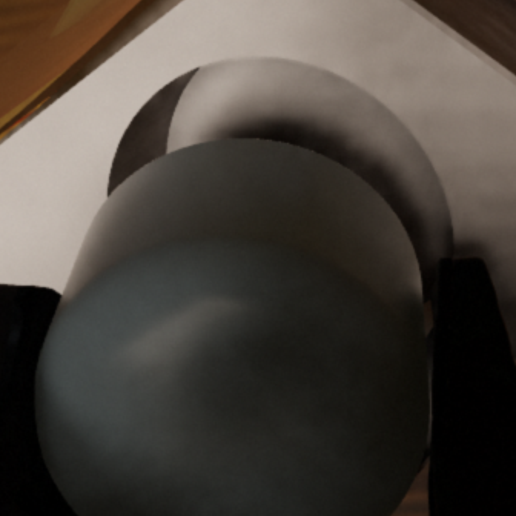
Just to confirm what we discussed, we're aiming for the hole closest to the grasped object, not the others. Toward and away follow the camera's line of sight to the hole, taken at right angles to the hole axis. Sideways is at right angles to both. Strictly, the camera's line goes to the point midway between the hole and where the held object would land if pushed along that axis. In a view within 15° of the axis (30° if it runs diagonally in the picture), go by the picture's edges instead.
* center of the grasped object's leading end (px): (248, 296)
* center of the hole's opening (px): (273, 233)
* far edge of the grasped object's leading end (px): (157, 413)
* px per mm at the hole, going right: 9.9
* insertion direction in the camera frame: [0.30, -0.30, 0.91]
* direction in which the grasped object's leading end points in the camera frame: [0.04, -0.38, 0.93]
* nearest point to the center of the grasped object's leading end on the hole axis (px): (253, 256)
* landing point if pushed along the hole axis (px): (267, 272)
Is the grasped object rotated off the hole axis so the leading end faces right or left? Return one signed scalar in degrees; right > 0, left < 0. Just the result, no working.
-15
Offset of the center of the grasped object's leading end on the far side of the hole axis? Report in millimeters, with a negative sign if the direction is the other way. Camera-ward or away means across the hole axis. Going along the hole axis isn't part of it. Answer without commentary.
4
